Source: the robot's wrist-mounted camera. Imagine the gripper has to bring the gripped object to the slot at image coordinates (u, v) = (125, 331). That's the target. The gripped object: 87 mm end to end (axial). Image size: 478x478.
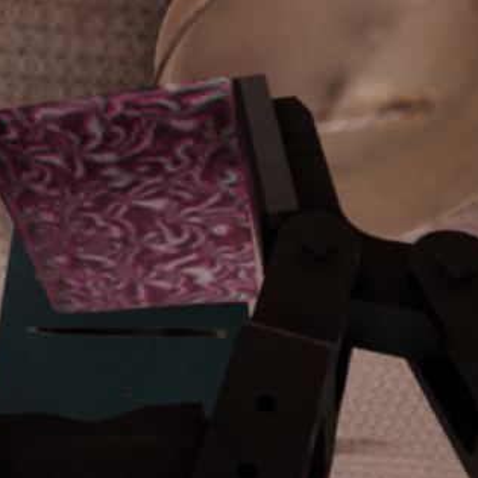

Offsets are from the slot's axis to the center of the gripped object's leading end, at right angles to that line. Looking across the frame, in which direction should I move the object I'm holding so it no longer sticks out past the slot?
To the left.
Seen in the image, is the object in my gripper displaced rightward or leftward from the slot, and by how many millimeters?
Rightward, 9.2 mm
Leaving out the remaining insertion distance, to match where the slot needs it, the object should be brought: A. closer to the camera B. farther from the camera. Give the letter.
B
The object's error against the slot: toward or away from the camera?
Toward
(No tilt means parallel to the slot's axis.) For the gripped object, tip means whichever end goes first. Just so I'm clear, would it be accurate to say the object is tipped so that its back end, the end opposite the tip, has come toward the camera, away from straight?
Yes
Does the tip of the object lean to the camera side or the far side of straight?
It leans to the far side, by 9°.
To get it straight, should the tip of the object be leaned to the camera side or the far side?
Lean it 9° to the camera side.
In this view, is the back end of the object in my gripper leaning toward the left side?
Yes
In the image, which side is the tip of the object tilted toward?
Right
